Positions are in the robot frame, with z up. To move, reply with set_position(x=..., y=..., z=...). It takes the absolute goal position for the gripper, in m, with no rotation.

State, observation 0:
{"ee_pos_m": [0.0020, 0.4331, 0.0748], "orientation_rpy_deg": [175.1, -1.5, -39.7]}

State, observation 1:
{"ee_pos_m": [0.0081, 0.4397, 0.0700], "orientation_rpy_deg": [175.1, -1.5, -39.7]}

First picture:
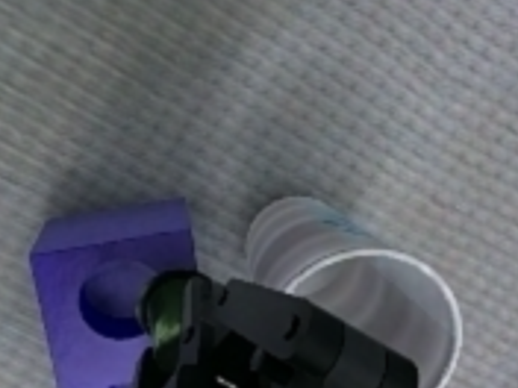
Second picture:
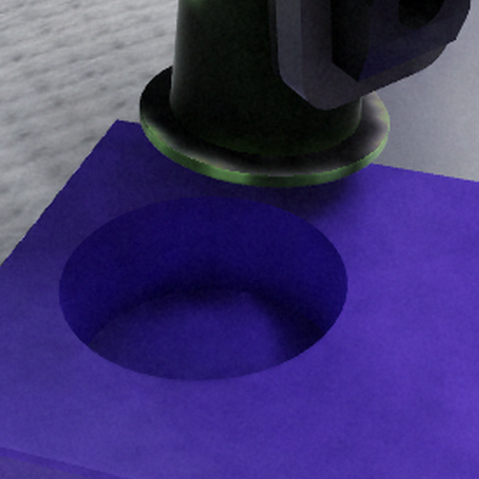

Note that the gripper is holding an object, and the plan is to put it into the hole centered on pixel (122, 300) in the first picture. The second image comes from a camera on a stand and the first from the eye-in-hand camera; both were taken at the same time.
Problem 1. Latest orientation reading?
[175.1, -1.5, -39.7]

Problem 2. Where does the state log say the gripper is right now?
[0.0081, 0.4397, 0.0700]

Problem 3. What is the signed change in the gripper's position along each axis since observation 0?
[0.0061, 0.0066, -0.0048]

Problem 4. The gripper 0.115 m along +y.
set_position(x=0.0081, y=0.5547, z=0.0700)
